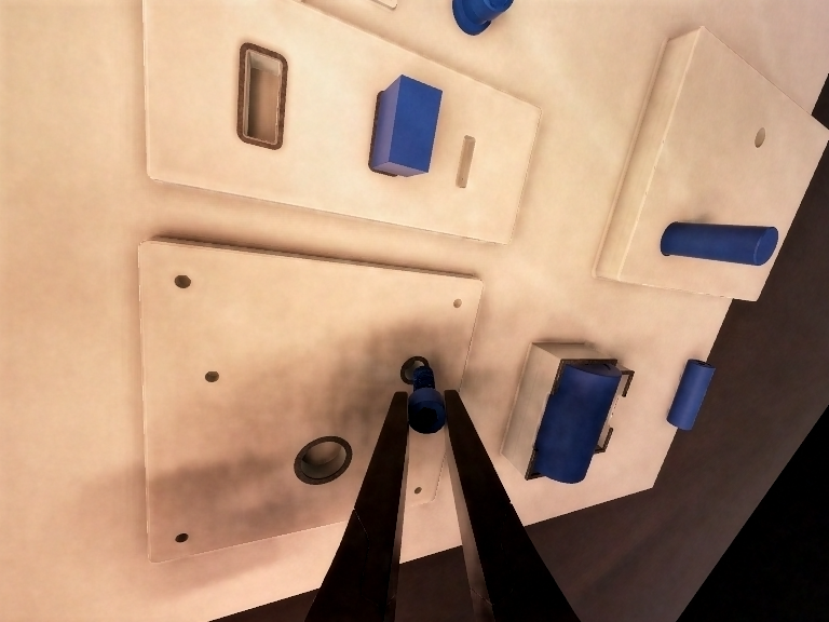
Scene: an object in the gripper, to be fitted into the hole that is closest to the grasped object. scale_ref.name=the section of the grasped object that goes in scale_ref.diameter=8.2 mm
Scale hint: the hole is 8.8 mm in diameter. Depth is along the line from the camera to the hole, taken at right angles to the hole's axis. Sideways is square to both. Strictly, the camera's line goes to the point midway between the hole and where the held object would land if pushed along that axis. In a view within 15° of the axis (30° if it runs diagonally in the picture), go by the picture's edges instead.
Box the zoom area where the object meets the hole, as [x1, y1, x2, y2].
[390, 330, 500, 440]
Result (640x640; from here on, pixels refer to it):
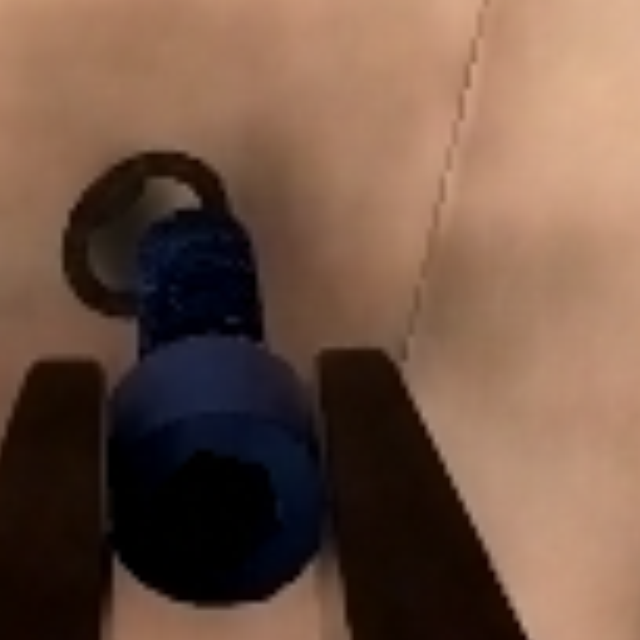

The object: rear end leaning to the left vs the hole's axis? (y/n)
yes

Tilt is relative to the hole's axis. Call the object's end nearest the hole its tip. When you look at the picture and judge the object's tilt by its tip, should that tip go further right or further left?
The tip should go further left.

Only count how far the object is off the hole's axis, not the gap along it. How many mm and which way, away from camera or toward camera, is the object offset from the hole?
3 mm away from the camera.

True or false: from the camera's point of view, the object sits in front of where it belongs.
False

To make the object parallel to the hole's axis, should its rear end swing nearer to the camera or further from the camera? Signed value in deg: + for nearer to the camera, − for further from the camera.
-14

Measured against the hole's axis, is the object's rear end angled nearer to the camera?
yes

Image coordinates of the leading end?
(195, 259)

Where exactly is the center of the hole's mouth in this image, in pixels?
(148, 236)

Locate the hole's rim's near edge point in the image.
(112, 196)

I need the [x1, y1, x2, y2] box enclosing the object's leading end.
[136, 205, 254, 312]

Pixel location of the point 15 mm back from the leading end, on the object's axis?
(207, 383)

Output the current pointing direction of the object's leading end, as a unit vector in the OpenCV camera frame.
[-0.02, -0.31, 0.95]

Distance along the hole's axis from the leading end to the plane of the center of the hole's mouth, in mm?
2 mm

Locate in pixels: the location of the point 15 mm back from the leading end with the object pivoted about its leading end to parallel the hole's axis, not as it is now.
(297, 373)

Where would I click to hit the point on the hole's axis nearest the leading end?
(159, 250)

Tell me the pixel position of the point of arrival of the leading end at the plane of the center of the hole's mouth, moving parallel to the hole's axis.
(183, 245)
